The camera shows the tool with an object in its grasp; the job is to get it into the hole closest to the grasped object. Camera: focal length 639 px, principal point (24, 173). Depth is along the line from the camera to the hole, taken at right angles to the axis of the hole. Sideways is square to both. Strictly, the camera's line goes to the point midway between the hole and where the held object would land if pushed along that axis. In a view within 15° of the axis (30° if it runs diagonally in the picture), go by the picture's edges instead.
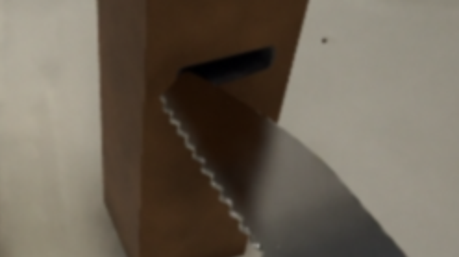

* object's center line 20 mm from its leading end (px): (241, 156)
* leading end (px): (181, 75)
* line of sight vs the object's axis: 49.8°
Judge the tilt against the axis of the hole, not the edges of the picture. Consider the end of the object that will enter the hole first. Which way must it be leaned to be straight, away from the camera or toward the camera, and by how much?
Away from the camera, 3.4°
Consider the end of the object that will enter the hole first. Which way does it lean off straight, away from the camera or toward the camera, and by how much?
Toward the camera, 3.4°
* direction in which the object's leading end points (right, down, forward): [-0.30, -0.71, 0.64]
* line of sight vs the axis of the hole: 48.1°
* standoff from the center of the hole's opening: 4 mm
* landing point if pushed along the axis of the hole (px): (172, 60)
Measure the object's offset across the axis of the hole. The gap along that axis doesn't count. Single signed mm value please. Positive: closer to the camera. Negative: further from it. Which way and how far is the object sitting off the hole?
10
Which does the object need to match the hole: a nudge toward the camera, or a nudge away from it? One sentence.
It needs a nudge away from the camera.
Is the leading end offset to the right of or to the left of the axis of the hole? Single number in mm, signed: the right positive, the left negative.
-7
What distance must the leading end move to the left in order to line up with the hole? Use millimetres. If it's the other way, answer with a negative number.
-7
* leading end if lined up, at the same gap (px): (236, 84)
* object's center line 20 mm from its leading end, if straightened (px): (233, 155)
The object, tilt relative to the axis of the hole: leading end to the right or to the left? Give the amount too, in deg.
2.5° left
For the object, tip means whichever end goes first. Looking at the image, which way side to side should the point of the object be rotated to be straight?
Right
